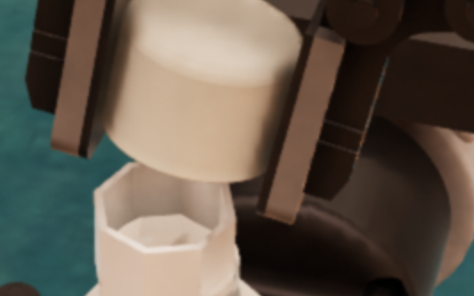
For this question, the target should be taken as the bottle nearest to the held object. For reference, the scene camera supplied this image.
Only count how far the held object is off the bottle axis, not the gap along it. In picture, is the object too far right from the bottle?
Yes
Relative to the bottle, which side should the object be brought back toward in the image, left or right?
Left
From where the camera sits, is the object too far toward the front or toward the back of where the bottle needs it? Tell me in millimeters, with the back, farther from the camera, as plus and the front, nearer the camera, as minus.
-1 mm
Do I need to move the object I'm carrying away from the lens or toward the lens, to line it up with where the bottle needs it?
I need to move it away from the lens.
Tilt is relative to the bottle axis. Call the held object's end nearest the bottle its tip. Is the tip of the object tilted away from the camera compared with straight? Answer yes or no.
no
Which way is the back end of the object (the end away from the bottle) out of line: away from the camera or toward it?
Away from the camera
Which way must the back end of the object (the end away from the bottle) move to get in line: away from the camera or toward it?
Toward it
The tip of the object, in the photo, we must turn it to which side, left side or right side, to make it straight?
right
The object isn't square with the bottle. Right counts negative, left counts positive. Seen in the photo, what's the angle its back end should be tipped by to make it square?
10°
